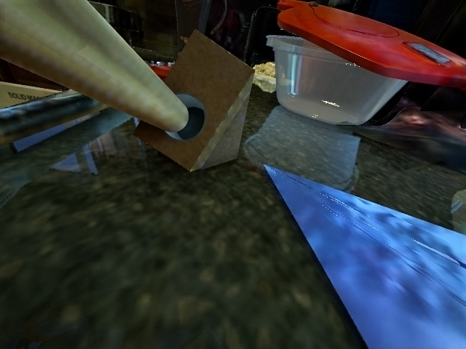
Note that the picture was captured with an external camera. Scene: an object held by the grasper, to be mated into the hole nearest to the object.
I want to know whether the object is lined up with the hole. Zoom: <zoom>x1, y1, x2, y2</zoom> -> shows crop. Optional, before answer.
<zoom>80, 40, 230, 190</zoom>
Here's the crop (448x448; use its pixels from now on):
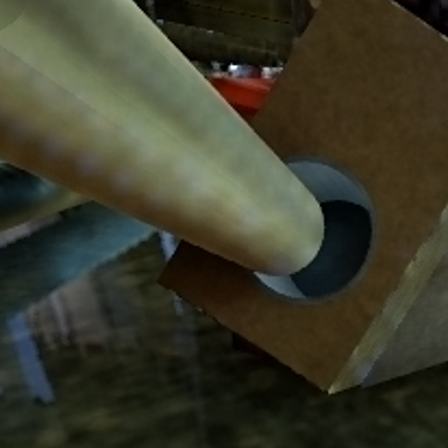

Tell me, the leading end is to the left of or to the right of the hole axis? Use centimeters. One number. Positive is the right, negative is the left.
-0.3

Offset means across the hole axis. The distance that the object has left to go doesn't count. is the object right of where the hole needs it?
no
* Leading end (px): [279, 229]
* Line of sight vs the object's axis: 22°
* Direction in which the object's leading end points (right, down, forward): [0.02, -0.08, 1.00]
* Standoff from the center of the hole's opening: 0.2 cm
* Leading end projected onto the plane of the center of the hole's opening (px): [283, 231]
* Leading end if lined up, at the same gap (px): [301, 228]
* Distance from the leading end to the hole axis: 0.3 cm
